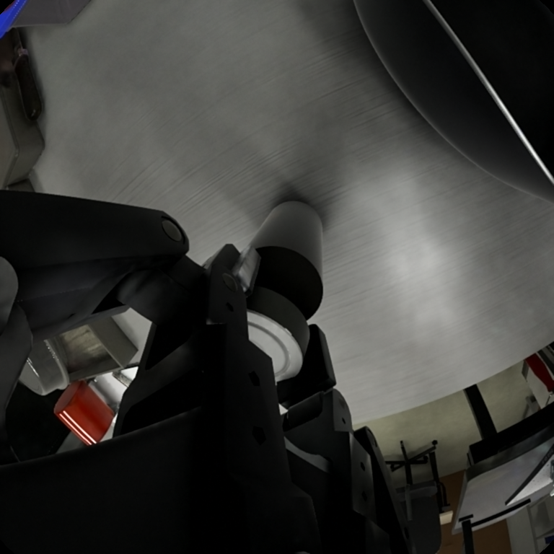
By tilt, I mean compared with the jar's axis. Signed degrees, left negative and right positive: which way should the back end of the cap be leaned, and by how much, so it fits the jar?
+5°
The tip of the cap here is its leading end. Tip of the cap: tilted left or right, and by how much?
Right by 5°
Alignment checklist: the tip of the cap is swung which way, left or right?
right
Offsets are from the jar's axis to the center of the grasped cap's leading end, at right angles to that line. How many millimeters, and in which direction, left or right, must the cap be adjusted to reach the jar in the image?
1.7 mm, right
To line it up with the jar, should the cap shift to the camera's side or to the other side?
the camera's side
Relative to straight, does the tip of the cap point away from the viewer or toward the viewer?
toward
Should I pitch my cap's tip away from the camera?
Yes.
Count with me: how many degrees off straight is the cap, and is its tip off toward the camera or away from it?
8 degrees, toward the camera.
